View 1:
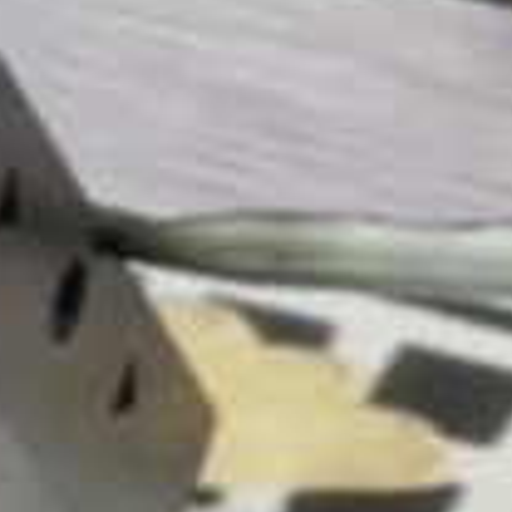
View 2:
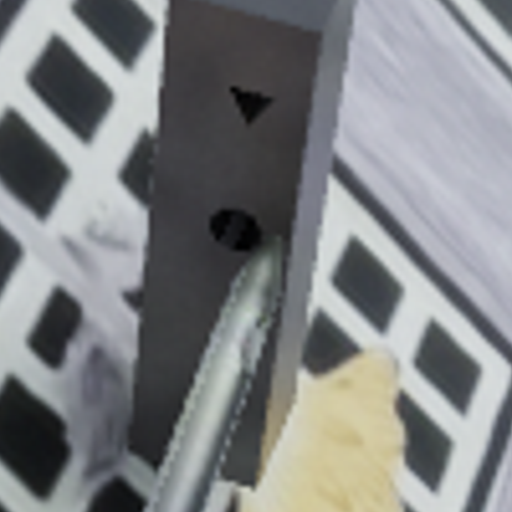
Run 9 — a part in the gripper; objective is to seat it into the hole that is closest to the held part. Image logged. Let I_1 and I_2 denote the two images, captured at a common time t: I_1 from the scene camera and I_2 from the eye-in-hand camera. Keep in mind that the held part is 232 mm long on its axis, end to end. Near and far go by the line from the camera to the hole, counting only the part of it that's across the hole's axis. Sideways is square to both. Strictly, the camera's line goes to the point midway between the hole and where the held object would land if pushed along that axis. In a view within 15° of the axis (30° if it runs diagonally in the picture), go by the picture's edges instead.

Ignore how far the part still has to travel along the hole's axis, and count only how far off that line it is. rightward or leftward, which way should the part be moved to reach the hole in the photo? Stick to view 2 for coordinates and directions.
leftward

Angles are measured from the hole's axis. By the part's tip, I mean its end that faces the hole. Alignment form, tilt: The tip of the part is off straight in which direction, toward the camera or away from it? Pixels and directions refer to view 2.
The tip is off straight by 15° away from the camera.
